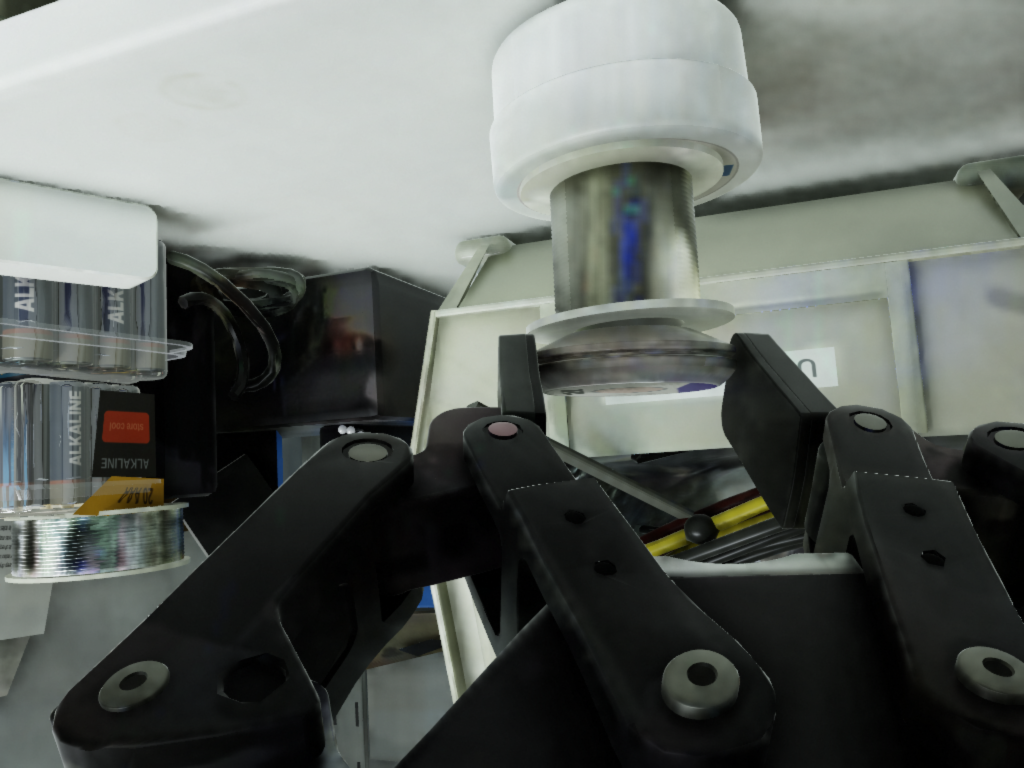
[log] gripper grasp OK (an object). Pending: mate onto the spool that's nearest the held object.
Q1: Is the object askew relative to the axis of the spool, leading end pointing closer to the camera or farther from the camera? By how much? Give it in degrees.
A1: Closer, 1 deg

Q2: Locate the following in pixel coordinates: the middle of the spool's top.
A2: (627,329)

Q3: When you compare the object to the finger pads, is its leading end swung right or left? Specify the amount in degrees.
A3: Left, 1 deg

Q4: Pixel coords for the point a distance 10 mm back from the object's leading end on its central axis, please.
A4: (630,383)

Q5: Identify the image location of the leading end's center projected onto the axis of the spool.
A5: (628,337)

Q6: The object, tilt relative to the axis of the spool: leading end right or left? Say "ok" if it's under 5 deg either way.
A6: ok

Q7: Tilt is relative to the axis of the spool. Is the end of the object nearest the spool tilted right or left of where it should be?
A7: right

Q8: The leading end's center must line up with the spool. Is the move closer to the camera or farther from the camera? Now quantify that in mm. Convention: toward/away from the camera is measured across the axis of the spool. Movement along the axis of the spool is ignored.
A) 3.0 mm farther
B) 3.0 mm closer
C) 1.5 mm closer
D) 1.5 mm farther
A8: A

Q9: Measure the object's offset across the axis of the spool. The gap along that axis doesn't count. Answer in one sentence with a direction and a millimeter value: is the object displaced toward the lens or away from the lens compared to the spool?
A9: It is displaced 3.0 mm toward the lens.

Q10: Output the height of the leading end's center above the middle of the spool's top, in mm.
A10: 1.7 mm

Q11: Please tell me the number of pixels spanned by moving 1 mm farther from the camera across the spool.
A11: 0.8

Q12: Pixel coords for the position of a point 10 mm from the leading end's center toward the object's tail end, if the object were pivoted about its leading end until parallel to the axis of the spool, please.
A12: (632,383)

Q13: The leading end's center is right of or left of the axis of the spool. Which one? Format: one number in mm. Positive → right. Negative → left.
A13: 0.1

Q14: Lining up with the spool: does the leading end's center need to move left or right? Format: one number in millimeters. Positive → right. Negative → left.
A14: -0.1

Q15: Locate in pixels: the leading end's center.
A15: (628,335)

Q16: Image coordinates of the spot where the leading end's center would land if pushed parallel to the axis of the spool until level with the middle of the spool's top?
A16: (628,327)

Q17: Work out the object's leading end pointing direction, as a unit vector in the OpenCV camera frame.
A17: [-0.03, -1.00, 0.09]
